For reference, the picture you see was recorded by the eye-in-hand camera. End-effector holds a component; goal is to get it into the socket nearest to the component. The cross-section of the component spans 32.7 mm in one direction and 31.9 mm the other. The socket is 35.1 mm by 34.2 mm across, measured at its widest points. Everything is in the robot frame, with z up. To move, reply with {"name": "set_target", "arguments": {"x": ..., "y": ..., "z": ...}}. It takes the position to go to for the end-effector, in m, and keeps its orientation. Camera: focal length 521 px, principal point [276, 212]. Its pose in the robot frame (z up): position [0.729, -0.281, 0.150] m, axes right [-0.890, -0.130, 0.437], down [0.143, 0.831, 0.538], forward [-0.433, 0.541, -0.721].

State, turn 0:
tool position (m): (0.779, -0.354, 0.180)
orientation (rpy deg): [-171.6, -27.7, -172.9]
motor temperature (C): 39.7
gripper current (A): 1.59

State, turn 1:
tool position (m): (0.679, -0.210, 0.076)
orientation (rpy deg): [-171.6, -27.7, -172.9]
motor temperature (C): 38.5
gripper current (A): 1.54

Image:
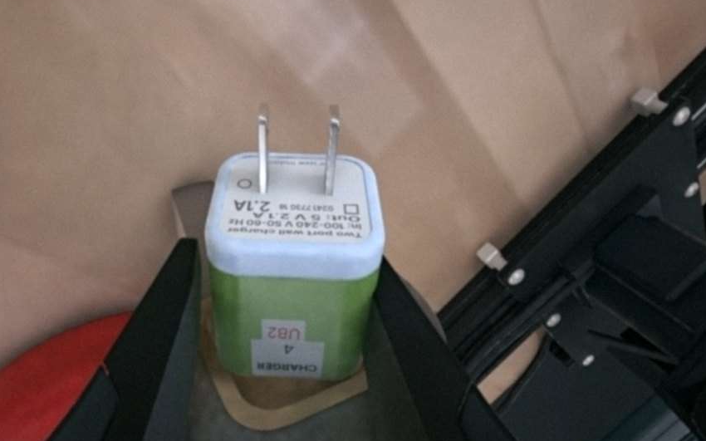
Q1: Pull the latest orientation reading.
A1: [-171.6, -27.7, -172.9]

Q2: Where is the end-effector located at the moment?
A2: (0.679, -0.210, 0.076)
